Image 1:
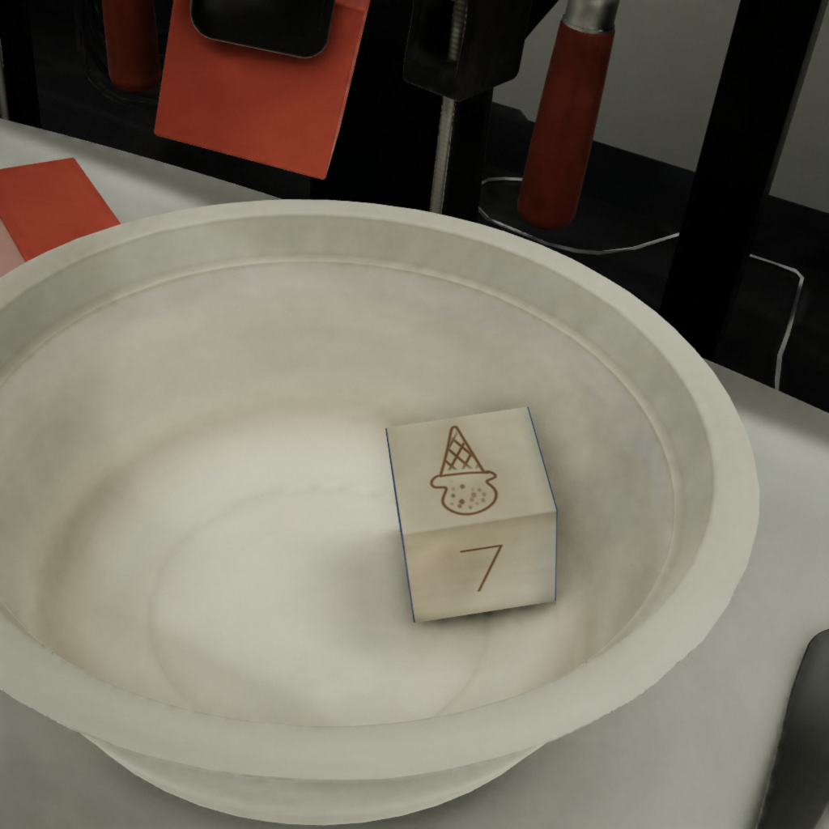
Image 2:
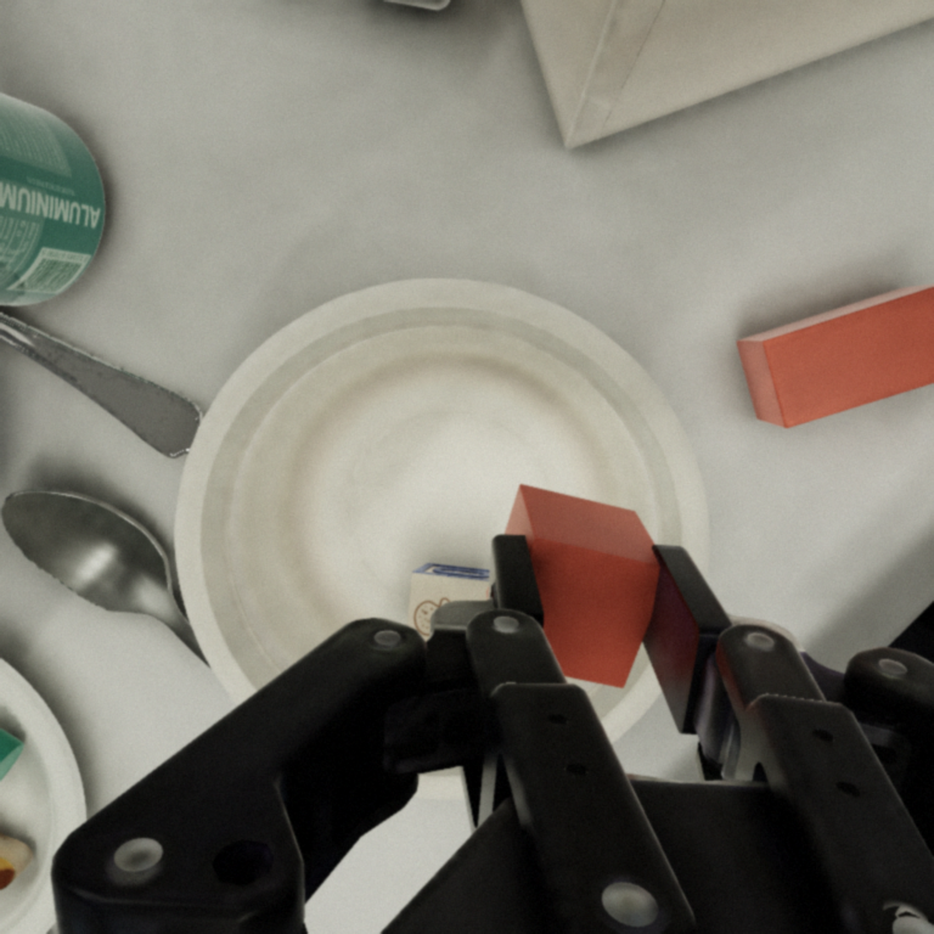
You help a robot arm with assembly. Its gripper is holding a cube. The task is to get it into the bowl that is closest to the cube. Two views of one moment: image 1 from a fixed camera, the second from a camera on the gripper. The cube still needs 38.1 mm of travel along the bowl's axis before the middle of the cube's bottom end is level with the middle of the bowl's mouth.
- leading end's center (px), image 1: (252, 133)
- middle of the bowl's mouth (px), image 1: (330, 402)
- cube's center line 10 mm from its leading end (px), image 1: (263, 79)
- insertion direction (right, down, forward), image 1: [-0.08, 0.78, 0.63]
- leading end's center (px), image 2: (559, 552)
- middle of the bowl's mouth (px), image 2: (438, 552)
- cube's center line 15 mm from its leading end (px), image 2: (570, 583)
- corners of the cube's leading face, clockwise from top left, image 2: (519, 482), (636, 509), (597, 617), (485, 593)
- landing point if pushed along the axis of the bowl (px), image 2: (549, 517)
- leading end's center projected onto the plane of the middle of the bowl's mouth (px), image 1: (253, 308)
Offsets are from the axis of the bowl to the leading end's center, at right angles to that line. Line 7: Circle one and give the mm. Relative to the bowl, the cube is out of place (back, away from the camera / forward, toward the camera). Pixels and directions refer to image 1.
Back, away from the camera, 30.1 mm
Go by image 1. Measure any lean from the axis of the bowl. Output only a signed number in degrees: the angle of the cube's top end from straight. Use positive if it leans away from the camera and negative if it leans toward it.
7
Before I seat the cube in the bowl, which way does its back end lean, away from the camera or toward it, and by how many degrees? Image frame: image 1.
Away from the camera, by 7 degrees.
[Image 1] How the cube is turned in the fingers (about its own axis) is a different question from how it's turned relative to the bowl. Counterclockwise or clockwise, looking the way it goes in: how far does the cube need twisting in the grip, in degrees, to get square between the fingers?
counterclockwise, 11 degrees
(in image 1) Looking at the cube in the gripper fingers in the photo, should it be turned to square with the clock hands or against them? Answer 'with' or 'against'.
against
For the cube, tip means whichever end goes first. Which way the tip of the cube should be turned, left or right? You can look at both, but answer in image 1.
It should be turned to the right.
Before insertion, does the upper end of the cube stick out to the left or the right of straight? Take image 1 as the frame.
right
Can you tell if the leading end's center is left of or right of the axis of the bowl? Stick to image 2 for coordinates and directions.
right
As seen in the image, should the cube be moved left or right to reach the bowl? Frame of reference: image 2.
Left
